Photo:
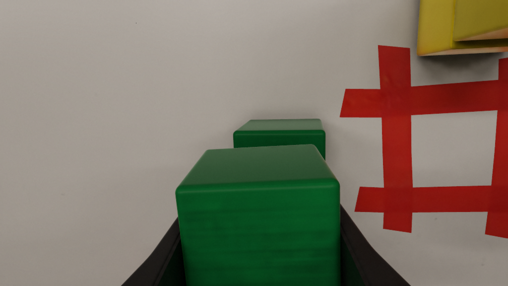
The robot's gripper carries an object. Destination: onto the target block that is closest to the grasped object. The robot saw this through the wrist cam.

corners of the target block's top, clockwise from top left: (232, 132), (324, 131), (324, 220), (236, 216)
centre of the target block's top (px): (278, 176)
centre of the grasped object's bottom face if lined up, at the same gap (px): (272, 193)
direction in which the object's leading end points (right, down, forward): [0.04, -0.21, 0.98]
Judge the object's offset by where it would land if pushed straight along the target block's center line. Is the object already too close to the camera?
No
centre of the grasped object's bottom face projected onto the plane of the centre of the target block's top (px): (269, 179)
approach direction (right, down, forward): [0.17, -0.21, 0.96]
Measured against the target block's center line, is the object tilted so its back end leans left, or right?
right
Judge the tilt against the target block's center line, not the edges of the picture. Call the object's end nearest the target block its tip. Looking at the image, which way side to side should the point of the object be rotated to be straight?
Right
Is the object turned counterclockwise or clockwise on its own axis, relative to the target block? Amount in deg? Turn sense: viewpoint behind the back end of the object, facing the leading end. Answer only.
counterclockwise, 1°
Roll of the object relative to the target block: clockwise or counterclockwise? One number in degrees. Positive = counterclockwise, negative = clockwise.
1
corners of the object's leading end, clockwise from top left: (205, 148), (315, 143), (317, 243), (214, 247)
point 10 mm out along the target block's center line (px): (276, 182)
